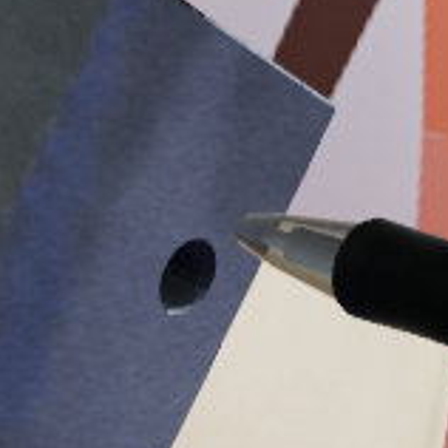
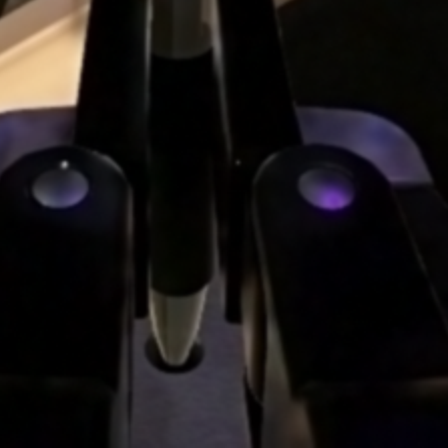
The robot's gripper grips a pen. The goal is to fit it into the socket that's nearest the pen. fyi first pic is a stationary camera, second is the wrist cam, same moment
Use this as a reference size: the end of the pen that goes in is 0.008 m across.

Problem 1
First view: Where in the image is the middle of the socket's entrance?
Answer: (188, 276)
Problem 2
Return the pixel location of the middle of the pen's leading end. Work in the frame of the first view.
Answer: (246, 230)
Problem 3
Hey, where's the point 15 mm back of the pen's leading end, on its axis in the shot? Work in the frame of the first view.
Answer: (347, 261)
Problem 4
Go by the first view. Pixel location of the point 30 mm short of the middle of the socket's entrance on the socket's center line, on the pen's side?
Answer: (381, 371)
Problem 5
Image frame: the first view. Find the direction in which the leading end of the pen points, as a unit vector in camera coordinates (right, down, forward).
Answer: [-0.74, -0.27, 0.62]
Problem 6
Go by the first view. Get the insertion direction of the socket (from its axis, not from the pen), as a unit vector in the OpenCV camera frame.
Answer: [-0.72, -0.37, 0.59]
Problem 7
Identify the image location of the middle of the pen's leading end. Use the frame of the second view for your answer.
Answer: (175, 355)
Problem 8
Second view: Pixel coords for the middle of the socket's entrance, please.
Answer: (174, 349)
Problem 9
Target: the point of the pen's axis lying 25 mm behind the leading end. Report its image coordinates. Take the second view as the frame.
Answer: (177, 224)
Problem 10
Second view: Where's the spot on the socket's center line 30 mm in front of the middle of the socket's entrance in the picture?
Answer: (177, 187)
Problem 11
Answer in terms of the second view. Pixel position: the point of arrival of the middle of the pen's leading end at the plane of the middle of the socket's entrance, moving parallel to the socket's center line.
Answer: (174, 392)
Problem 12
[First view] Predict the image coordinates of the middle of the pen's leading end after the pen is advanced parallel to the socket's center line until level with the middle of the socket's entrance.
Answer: (202, 210)
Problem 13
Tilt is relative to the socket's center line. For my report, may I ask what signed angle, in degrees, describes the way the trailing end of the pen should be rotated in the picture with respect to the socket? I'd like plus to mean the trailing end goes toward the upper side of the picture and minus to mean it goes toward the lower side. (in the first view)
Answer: -5.9°
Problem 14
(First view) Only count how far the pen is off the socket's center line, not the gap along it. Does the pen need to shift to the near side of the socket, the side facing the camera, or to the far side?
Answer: far
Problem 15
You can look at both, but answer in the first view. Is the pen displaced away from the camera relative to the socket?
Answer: No
